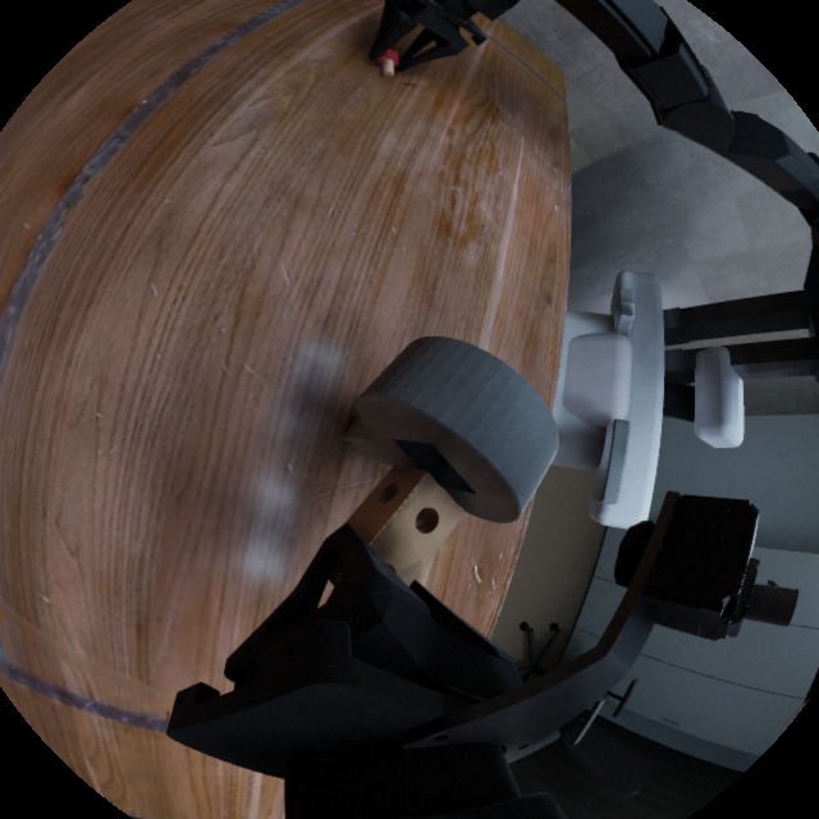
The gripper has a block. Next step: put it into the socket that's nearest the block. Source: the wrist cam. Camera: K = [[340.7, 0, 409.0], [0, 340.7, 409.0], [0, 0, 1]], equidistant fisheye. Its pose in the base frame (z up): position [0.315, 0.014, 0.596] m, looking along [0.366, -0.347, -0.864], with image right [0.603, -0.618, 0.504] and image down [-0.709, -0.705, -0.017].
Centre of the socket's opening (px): [432, 465]
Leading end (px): [429, 487]
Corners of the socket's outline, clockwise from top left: [391, 438], [431, 443], [477, 494], [432, 482]
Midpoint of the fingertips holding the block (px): [362, 552]
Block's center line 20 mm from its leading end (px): [403, 520]
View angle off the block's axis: 76°
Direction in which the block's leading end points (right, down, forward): [0.61, -0.70, 0.38]
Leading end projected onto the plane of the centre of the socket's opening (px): [433, 482]
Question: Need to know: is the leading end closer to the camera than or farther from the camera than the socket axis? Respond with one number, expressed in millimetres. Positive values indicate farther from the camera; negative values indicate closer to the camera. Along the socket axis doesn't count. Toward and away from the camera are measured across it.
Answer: 21.6
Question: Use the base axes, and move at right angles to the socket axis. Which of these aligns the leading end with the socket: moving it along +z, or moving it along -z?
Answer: +z
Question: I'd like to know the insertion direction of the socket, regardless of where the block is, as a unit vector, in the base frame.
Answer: [1.00, 0.00, 0.00]
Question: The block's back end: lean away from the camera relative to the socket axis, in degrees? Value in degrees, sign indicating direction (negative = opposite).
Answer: -1
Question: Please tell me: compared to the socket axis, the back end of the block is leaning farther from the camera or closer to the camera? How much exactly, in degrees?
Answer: 1° closer
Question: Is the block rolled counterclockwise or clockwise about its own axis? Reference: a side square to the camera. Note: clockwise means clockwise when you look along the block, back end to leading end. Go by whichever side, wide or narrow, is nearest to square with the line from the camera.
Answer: Clockwise
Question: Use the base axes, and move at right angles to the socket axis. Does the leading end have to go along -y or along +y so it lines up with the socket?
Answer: +y
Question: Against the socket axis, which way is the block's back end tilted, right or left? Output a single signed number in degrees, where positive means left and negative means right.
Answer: 0
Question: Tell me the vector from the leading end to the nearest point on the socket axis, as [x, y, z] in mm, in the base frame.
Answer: [0.0, 15.4, 15.8]
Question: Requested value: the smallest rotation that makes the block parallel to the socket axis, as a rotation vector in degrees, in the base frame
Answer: [0, -1, 1]
